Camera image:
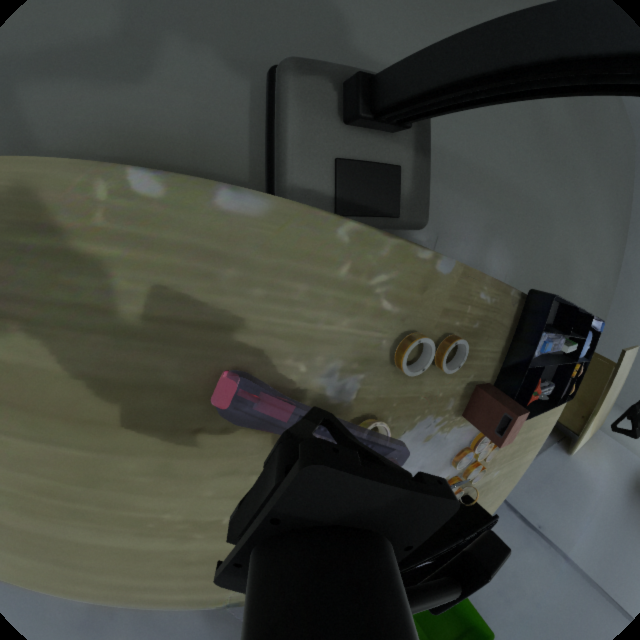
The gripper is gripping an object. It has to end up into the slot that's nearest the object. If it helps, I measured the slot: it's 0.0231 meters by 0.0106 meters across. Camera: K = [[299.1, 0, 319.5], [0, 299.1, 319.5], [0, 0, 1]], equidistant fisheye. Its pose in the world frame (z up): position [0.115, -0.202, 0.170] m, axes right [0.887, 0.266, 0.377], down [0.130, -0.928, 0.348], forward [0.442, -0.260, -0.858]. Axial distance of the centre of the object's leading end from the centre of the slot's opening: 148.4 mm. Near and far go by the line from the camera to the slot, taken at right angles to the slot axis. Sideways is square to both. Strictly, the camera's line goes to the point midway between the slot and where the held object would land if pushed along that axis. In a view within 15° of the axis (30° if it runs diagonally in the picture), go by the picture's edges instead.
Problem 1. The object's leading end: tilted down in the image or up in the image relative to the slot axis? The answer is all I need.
Down

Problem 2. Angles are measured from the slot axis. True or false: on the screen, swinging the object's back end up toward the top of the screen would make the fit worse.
True

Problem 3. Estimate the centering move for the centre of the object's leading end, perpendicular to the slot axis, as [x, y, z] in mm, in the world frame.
[0.0, -0.1, -0.2]

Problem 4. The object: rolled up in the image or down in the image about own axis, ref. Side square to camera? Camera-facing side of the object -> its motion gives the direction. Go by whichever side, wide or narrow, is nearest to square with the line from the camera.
Down
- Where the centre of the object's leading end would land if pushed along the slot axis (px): [503, 425]

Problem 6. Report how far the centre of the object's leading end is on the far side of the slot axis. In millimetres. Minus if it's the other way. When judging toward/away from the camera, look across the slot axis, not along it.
-0.2
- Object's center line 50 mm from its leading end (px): [348, 439]
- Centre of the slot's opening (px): [503, 425]

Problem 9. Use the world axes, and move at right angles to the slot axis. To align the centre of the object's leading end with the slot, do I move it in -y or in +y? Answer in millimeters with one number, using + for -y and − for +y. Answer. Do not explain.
0.1
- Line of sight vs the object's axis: 53°
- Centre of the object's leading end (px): [403, 457]

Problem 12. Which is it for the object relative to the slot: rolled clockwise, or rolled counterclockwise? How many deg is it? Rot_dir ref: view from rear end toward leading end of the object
Counterclockwise, 3°
